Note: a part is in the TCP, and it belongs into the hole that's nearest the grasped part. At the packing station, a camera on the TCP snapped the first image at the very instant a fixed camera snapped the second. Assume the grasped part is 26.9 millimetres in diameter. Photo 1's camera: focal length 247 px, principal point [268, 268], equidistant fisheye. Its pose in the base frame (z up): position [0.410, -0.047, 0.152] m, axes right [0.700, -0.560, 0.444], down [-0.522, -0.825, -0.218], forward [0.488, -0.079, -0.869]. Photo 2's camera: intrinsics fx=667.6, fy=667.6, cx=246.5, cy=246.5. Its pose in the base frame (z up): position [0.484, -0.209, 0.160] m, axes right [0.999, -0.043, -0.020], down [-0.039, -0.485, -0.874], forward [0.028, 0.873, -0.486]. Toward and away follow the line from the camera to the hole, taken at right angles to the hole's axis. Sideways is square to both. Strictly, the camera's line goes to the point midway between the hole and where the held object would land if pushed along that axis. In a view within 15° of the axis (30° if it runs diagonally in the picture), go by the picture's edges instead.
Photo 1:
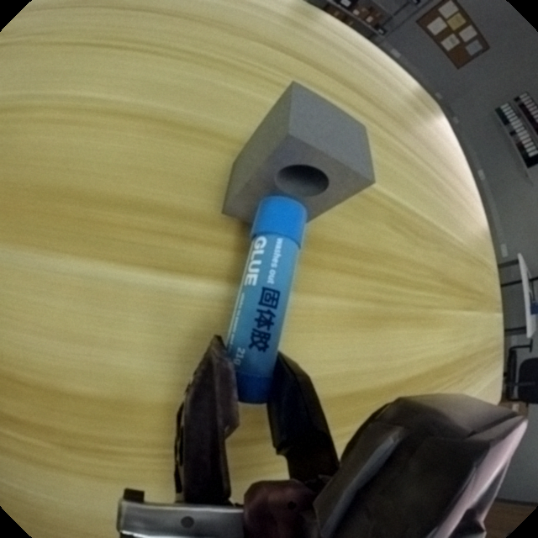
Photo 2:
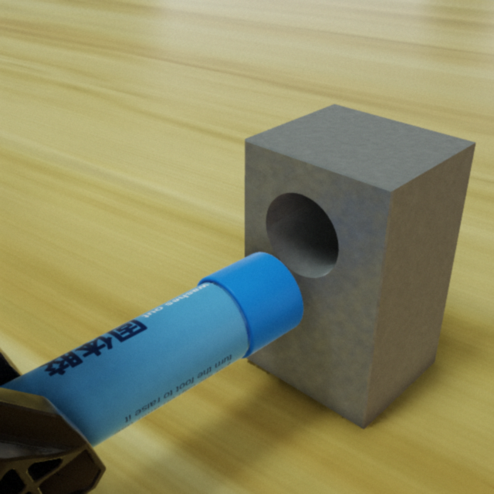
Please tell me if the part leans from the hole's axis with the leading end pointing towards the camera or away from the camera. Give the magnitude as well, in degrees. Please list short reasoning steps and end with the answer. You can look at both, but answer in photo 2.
Leading end at [274, 290]
50 mm back along its center line: [138, 365]
If it were straight, that would be at [149, 368]
The difference has a component of 9.5 px away from the camera
At about 1.73 px/mm, that's 9.5 / 1.73 = 5.5 mm
Its tail end leans asin(5.5 / 50) = 6° that way, so its leading end points towards the camera
Answer: 6° towards

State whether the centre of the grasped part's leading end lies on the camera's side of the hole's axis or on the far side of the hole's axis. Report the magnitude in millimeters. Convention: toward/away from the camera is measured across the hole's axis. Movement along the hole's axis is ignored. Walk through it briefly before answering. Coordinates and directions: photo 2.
Photo 2: leading end at [274, 290], hole at [300, 236]
Photo 1: leading end at [283, 210], hole at [302, 182]
Let g be the gap along the axis, d the offset away from photo 2's camera, and s the offset downward in photo 2
s ≈ 10.1 mm
In photo 2 it looks 15.5 mm out along the axis: 0.72 g + 0.69 d - 0.02 s = 15.5
In photo 1 it looks -9.4 mm across the axis (right is positive): -0.98 d + 0.2 s = -9.4
Solving: g = 10.6 mm, d = 11.7 mm
Answer: 11.7 mm to the far side

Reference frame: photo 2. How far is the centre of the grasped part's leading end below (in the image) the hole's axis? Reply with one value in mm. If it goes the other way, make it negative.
10.1
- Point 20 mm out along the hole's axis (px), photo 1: [300, 214]
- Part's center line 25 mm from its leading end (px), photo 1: [273, 251]
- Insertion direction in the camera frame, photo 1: [0.10, -0.95, 0.29]
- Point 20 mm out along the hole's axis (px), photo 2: [257, 260]
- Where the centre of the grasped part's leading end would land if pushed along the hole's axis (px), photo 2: [295, 276]
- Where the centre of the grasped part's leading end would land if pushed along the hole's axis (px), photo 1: [284, 194]

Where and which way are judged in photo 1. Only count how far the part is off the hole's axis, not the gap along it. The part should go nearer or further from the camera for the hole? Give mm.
Nearer, 12.6 mm.
